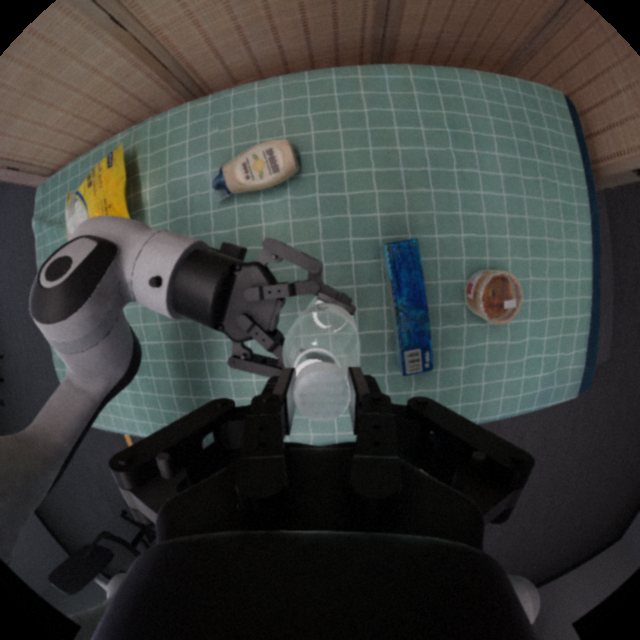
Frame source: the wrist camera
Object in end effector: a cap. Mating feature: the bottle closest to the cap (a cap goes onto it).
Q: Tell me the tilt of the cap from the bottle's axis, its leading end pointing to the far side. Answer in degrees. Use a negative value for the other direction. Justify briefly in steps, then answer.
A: If it were straight, the cap would be seen about 26° from end-on
It's seen about 24° from end-on
Its tail end leans 26 - 24 = 2° to the near side, so its leading end points to the far side
Answer: 2
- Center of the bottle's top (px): [315, 379]
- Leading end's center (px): [321, 386]
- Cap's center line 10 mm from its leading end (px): [321, 394]
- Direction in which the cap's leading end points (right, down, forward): [0.00, -0.19, 0.98]
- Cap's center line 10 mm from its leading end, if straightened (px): [320, 394]
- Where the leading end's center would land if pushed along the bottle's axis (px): [323, 379]
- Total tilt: 5°
